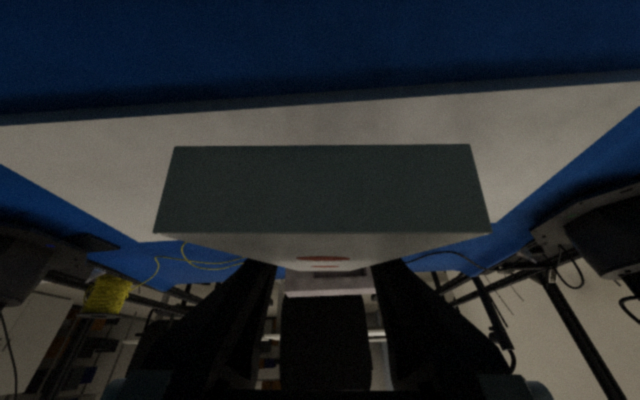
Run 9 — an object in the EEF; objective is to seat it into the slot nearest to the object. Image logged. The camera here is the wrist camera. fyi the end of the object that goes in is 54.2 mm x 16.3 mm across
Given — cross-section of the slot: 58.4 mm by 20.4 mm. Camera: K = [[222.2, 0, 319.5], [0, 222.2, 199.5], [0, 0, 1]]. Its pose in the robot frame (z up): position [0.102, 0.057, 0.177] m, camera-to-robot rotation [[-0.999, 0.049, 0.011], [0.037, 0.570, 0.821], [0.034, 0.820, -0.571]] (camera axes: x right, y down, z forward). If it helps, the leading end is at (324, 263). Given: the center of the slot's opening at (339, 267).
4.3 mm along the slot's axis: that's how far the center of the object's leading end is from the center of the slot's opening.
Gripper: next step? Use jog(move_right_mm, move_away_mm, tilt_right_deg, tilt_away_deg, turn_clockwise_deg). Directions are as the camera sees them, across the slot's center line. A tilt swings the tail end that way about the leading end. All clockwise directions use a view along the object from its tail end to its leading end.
jog(16.5, -2.7, -2, 15, -2)
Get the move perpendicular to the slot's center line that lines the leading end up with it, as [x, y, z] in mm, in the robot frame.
[-16.2, 0.0, 4.0]
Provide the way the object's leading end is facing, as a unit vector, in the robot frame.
[0.01, 0.96, -0.27]
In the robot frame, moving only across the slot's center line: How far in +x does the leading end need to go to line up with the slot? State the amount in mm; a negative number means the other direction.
-16
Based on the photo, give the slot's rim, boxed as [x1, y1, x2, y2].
[312, 257, 367, 278]
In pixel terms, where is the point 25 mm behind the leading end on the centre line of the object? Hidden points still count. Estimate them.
(324, 261)
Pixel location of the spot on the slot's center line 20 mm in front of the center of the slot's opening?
(339, 261)
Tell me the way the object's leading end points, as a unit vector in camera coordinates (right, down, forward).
[0.02, 0.33, 0.94]
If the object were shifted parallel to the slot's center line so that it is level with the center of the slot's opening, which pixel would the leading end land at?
(324, 264)
